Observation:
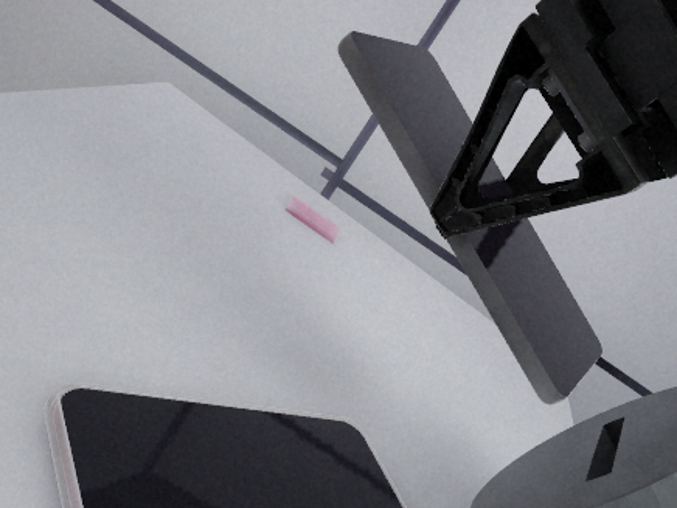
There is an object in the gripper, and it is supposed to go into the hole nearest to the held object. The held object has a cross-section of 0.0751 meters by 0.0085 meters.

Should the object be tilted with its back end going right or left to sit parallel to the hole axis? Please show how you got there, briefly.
Leading end at (578, 378)
50 mm back along its center line: (520, 279)
If it were straight, that would be at (527, 276)
The difference has a component of 7.1 px left
At about 2.36 px/mm, that's 7.1 / 2.36 = 3.0 mm
Its back end leans asin(3.0 / 50) = 3° that way, so its leading end points right
Answer: right
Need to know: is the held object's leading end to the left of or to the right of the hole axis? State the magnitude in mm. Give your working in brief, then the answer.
Leading end at (578, 378), hole at (607, 445)
Gap along the axis ≈ 32.3 mm
Pushed straight in, it lands at (611, 444)
Its miss has a component of 4.8 px right
Scale that way ≈ 2.34 px/mm
Offset = 4.8 / 2.34 = 2.1 mm
Answer: right, 2.1 mm
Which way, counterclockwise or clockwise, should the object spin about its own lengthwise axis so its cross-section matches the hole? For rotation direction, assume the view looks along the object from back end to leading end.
counterclockwise
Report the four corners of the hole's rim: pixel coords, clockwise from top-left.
(603, 424), (625, 416), (611, 473), (584, 482)
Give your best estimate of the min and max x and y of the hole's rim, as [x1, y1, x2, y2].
[584, 416, 625, 482]
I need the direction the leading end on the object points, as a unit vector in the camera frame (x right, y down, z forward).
[0.51, 0.86, 0.01]
